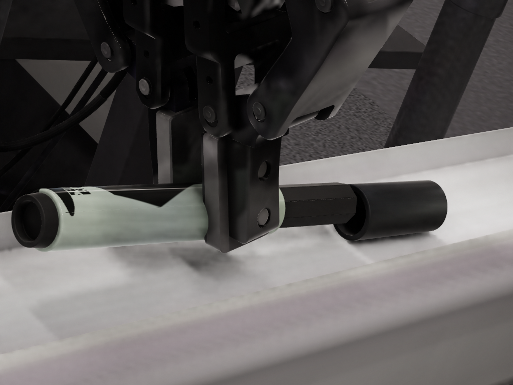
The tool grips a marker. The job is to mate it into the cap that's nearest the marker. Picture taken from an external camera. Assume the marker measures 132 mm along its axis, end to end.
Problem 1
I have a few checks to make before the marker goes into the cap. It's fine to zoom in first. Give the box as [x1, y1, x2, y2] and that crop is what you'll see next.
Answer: [270, 130, 430, 290]
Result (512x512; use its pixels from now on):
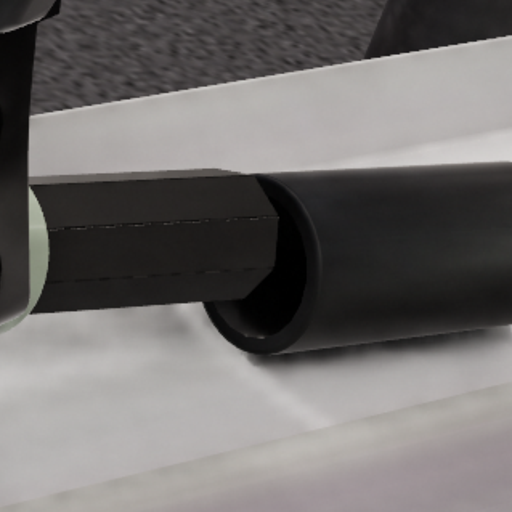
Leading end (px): (228, 233)
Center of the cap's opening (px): (254, 264)
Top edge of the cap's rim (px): (248, 191)
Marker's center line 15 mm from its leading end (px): (132, 239)
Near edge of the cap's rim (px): (306, 260)
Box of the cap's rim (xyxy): [204, 191, 306, 337]
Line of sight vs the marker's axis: 40°
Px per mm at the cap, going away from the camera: 6.7
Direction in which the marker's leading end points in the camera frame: [0.68, -0.03, 0.73]
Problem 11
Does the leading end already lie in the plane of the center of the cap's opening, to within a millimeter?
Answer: No
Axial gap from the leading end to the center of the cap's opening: 5.3 mm
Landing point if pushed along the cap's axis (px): (265, 230)
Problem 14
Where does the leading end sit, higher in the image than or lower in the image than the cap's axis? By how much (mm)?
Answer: 3.4 mm higher
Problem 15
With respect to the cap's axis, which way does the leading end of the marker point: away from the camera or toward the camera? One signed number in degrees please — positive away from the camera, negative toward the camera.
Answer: 6
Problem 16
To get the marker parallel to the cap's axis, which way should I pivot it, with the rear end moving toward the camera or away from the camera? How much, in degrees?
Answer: 6° away
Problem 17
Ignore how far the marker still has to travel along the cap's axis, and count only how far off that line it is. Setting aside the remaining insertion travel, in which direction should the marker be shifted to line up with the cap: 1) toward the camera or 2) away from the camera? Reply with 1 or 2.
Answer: 2
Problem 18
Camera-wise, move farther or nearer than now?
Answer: Farther
